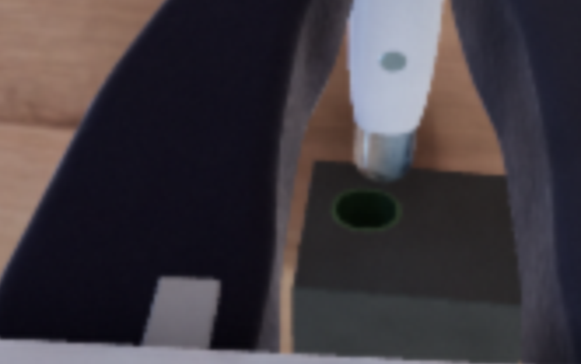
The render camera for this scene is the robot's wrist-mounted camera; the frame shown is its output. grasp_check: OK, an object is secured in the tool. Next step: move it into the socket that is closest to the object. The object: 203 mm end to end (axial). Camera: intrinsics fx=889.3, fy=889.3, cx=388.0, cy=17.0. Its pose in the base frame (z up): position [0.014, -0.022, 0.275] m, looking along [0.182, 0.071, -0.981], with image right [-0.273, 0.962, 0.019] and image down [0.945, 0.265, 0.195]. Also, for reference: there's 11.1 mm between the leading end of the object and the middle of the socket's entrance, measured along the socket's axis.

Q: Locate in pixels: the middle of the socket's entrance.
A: [366, 210]

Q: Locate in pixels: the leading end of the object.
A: [382, 176]

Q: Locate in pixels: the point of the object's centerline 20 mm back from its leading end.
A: [387, 109]

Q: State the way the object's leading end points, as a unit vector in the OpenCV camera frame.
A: [-0.06, 0.79, 0.60]

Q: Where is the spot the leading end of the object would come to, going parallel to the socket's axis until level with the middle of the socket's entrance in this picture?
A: [379, 210]

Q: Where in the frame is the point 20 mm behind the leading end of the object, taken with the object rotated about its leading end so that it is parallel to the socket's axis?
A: [388, 108]

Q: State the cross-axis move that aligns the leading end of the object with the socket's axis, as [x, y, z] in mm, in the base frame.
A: [0.6, -3.0, 0.0]

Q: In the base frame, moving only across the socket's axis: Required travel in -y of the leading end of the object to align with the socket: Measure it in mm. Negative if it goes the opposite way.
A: +3

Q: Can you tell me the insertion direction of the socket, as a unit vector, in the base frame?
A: [0.88, 0.20, -0.43]

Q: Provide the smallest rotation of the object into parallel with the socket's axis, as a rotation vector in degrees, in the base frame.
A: [0, -1, 0]

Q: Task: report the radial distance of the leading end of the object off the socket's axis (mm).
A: 3 mm
